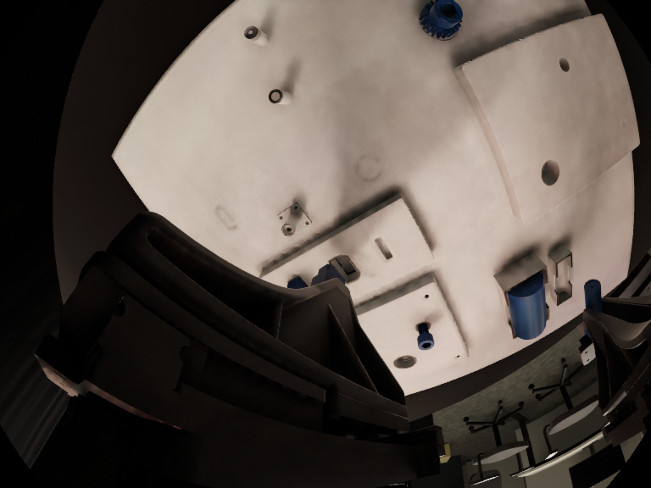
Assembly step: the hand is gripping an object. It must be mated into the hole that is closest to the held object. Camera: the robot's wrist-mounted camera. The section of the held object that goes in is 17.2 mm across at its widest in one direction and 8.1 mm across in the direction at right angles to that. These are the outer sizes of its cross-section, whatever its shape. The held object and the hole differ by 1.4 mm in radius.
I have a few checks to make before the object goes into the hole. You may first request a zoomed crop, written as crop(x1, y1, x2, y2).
crop(300, 210, 400, 310)
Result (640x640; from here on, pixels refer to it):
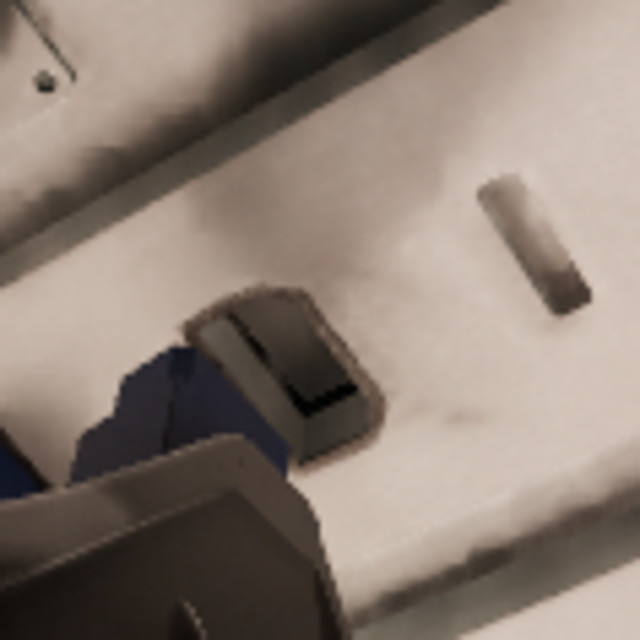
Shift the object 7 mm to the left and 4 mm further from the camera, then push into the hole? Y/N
No. That move goes the wrong way. Roll the object 5 deg clockwise, as seen from its rear end. Shift the object 7 mm to the right and 4 mm further from the camera. Then push it straight in.
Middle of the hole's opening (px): (292, 378)
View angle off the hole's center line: 34 deg
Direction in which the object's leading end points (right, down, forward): [0.11, -0.48, 0.87]
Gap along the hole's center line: 14 mm
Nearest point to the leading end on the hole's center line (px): (284, 458)
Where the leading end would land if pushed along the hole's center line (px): (223, 340)
